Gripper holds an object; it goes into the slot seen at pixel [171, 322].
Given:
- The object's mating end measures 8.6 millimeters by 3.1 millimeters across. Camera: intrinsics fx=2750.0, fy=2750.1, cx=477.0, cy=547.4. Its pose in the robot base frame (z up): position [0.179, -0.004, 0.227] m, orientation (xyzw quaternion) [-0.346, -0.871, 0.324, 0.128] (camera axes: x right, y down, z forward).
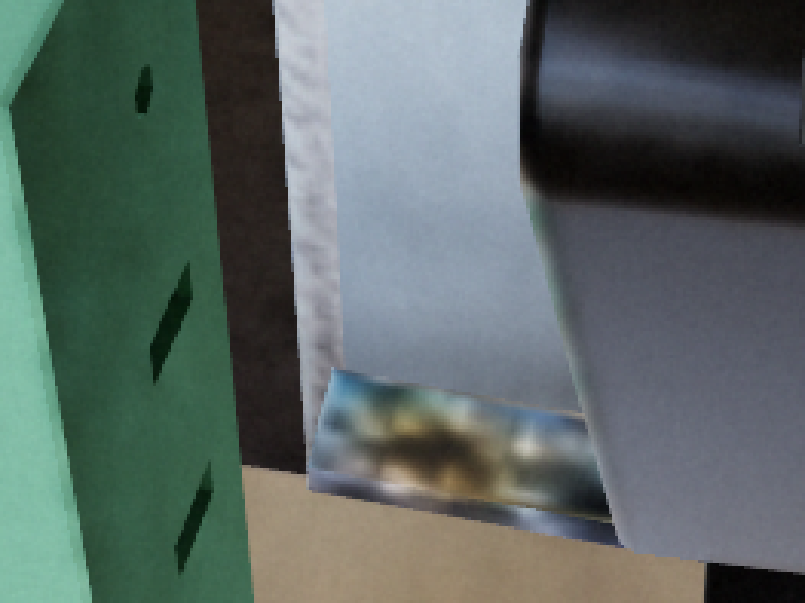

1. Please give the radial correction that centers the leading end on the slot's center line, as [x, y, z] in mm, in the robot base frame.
[-7.0, -4.7, -0.8]
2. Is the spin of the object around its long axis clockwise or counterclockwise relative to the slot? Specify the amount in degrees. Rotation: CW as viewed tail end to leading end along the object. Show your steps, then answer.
Across its leading end, its midline runs from (306, 480) to (331, 378)
Matched to the slot, that would run from (306, 473) to (331, 385)
So it's rolled about 10° counterclockwise
=> 10° counterclockwise
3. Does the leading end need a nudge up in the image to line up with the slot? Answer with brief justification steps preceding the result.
Leading end at (319, 428), slot at (171, 322)
Gap along the axis ≈ 13.3 mm
Pushed straight in, it lands at (134, 398)
Its miss has a component of 80.5 px down in the image
Scale that way ≈ 14.15 px/mm
Offset = 80.5 / 14.15 = 5.7 mm
=> Yes
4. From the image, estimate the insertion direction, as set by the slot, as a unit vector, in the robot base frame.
[0.56, -0.83, 0.00]
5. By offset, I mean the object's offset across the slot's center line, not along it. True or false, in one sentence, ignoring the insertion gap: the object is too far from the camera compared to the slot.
False, it is not too far from the camera.
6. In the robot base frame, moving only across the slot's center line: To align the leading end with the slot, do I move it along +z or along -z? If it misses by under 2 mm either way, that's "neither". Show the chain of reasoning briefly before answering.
Move down in the image ≈ -5.7 mm, along [0.61, 0.41, -0.68]
Move farther from the camera ≈ 6.3 mm, along [-0.57, -0.38, -0.73]
z: -5.7 × -0.68 + 6.3 × -0.73 = -0.7 mm
=> neither
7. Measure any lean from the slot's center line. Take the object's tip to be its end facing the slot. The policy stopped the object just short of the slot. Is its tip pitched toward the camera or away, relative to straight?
Its tip is pitched toward the camera.
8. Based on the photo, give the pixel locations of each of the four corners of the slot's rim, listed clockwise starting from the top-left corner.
(188, 258), (192, 297), (154, 387), (149, 348)
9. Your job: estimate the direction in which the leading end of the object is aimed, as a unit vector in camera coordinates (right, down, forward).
[-0.98, -0.18, 0.03]
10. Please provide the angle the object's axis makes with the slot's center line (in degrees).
6
